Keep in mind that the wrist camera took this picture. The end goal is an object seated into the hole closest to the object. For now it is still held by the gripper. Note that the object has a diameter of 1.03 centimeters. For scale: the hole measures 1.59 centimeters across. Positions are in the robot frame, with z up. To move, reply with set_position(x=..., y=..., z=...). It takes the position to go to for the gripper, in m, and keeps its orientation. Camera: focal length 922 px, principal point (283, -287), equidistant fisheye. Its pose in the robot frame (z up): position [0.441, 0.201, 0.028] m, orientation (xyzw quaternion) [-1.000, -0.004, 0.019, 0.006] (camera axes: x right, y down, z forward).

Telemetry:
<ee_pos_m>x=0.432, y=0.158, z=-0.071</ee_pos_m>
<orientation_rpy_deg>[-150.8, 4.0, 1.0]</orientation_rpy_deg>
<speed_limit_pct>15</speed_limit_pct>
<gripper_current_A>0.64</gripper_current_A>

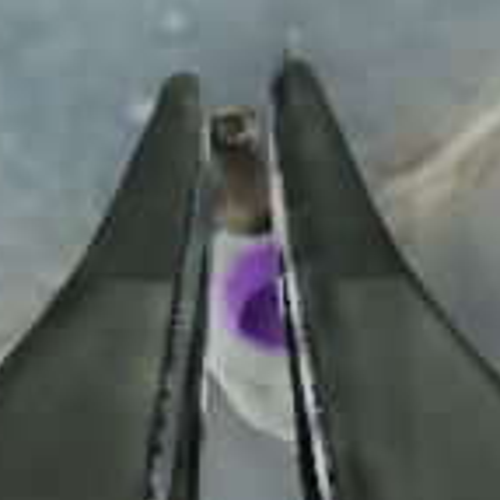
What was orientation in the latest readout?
[-150.8, 4.0, 1.0]
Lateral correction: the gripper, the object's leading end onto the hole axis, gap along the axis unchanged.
set_position(x=0.435, y=0.154, z=-0.064)
